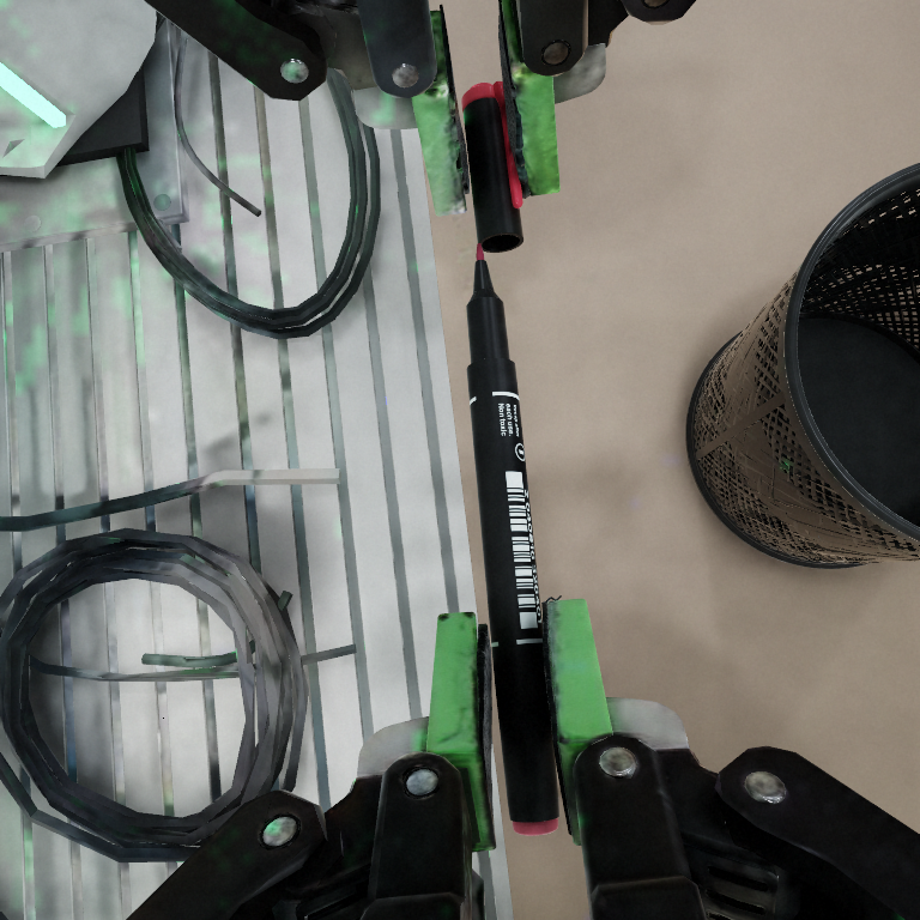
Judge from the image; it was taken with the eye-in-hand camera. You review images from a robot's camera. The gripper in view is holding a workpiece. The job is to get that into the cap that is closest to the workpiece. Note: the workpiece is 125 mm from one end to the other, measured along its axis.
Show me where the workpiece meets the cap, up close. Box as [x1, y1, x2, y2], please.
[430, 210, 580, 360]
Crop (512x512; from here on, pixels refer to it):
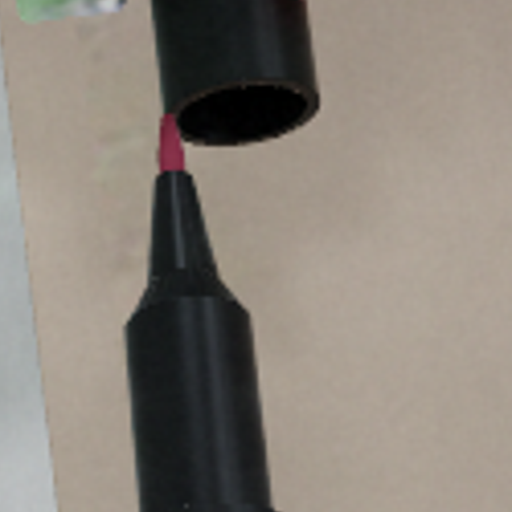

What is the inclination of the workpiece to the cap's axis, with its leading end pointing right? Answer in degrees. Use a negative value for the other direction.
1.0

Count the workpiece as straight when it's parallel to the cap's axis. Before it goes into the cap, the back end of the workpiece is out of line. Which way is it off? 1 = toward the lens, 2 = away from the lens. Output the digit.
1

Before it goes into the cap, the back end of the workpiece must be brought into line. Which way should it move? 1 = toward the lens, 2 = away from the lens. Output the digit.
2
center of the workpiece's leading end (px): [167, 114]
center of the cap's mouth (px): [242, 113]
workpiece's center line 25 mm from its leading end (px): [200, 451]
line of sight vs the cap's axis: 66.5 deg
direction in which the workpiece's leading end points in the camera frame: [-0.08, -0.96, 0.27]

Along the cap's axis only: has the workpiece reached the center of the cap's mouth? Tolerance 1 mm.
yes
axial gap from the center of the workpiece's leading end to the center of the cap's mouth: 0 mm
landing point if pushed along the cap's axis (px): [166, 109]
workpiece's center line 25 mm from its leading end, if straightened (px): [210, 467]
